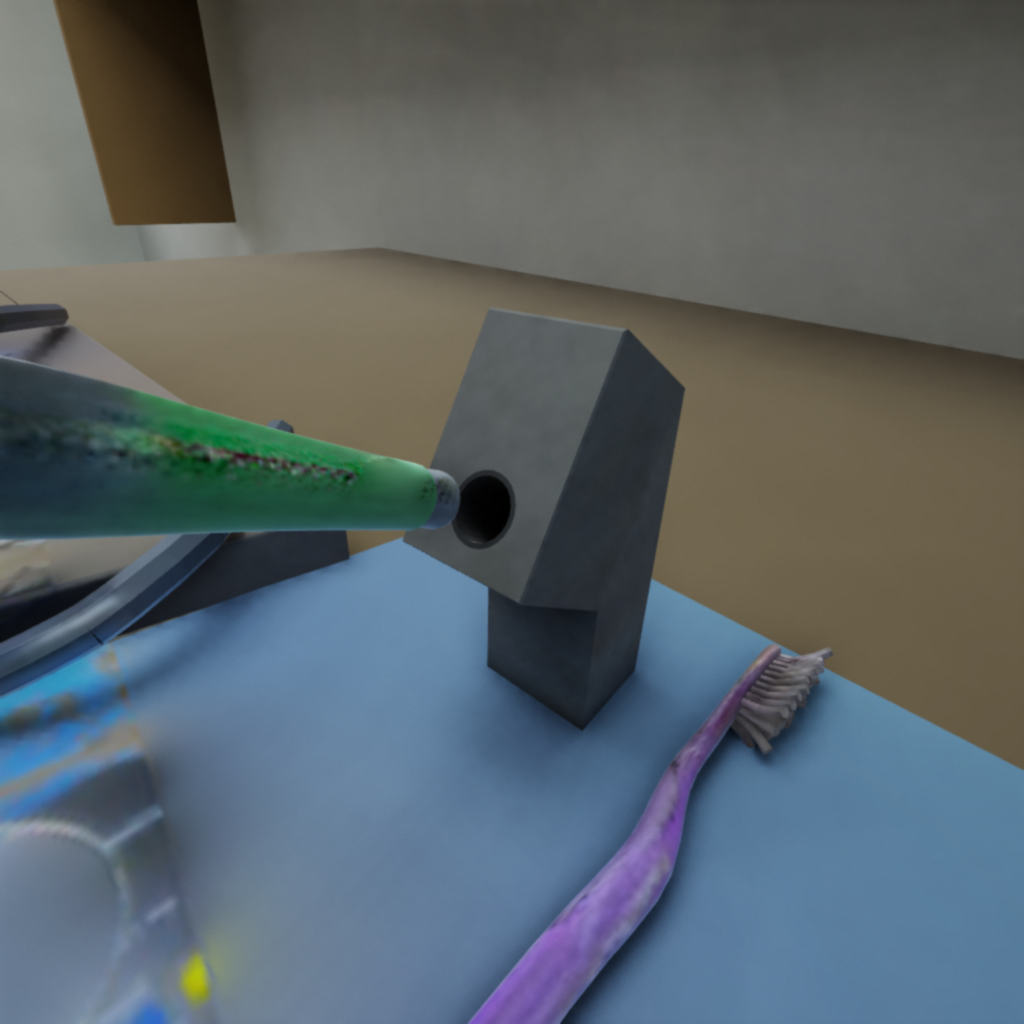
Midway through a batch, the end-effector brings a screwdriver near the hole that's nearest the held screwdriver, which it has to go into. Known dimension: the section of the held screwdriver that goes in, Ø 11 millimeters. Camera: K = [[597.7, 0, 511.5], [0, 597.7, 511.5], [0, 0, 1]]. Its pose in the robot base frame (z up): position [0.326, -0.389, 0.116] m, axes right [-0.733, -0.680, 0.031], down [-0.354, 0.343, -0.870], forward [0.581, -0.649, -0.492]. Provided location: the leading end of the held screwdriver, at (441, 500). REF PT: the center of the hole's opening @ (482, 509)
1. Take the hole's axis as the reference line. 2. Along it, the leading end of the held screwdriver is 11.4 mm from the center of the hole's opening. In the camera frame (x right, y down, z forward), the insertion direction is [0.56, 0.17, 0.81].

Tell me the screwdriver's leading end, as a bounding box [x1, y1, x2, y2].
[418, 471, 464, 528]
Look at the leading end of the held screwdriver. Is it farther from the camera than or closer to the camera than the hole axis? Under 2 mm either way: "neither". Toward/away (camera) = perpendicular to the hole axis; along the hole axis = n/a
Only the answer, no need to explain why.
neither
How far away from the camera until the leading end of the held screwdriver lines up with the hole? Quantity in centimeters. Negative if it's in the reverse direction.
0.02
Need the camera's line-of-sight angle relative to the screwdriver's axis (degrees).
37°
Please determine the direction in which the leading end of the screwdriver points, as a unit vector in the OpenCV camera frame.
[0.50, 0.05, 0.86]
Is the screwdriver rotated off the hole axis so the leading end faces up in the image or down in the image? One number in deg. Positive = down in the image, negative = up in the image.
-6
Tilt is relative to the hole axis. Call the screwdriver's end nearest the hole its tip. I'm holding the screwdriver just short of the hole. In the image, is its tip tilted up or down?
Up
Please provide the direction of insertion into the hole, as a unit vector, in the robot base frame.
[0.00, -0.85, -0.53]
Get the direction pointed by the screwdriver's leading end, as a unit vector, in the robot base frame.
[0.12, -0.88, -0.45]
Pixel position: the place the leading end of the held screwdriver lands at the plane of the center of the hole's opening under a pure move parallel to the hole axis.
(482, 511)
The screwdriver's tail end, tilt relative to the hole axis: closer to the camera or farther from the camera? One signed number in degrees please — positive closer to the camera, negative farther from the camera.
6
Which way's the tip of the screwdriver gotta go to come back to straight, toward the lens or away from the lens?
Toward
